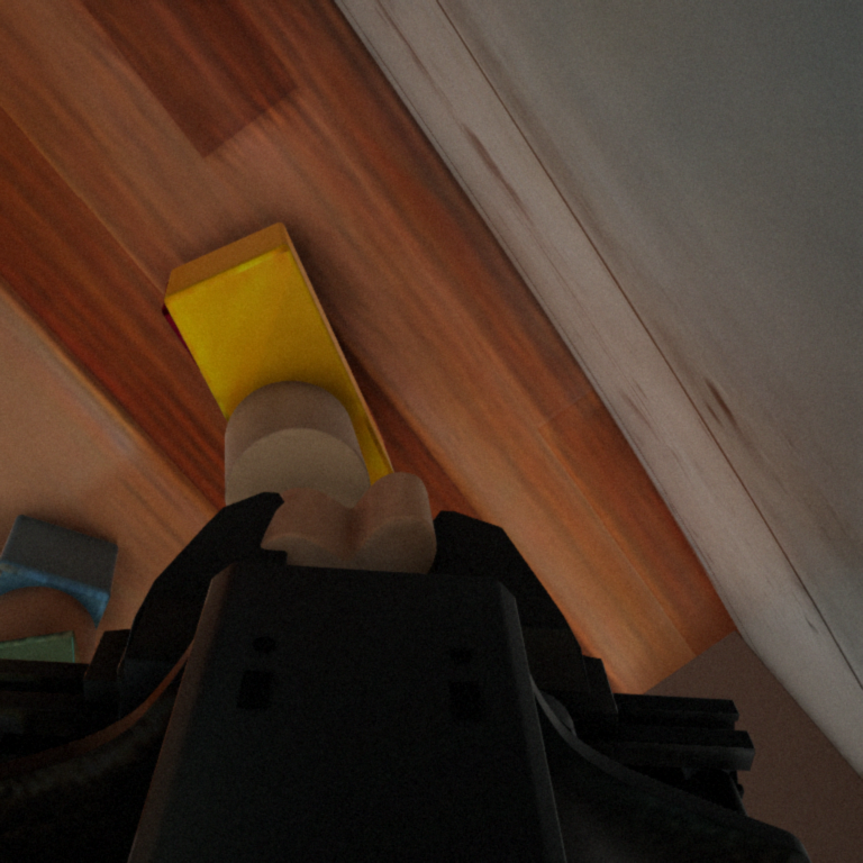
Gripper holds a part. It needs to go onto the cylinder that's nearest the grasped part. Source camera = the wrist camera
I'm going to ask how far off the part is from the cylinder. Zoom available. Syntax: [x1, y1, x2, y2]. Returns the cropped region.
[120, 310, 530, 720]
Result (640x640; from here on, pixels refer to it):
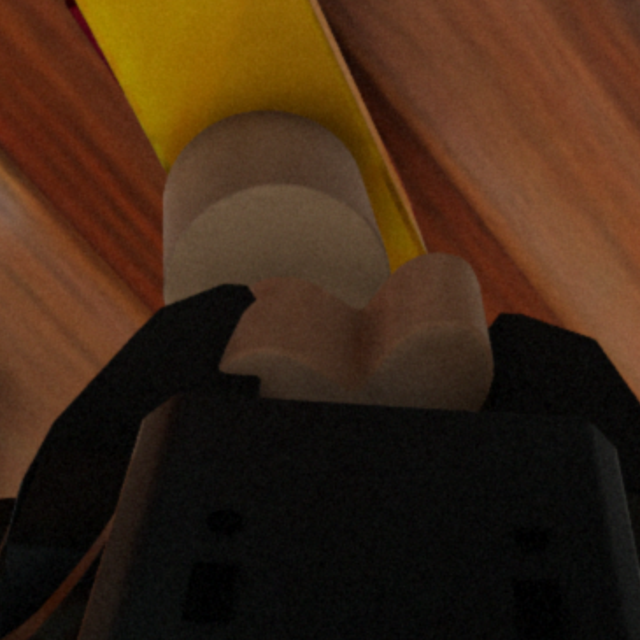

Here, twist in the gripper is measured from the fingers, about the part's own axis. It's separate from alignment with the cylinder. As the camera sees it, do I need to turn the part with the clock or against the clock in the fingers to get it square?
with

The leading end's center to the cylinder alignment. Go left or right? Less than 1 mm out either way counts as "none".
left

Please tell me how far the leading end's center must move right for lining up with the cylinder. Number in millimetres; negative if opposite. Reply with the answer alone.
-8.6

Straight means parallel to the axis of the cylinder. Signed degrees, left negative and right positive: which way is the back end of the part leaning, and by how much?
-6°

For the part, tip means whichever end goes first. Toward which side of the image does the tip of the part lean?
Right

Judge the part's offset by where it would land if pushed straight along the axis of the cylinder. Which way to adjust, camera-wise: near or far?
Far.

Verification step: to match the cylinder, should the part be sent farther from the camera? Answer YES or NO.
YES

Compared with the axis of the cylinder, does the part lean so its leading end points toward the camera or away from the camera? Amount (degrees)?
10° away

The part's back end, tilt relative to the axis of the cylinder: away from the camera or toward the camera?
toward
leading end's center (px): (374, 379)
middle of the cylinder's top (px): (279, 289)
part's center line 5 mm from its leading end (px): (373, 395)
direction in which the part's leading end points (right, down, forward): [-0.05, -0.21, 0.98]
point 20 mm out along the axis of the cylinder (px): (291, 363)
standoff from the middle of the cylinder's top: 30.6 mm
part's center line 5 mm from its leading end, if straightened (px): (380, 401)
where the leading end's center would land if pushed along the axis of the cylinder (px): (344, 265)
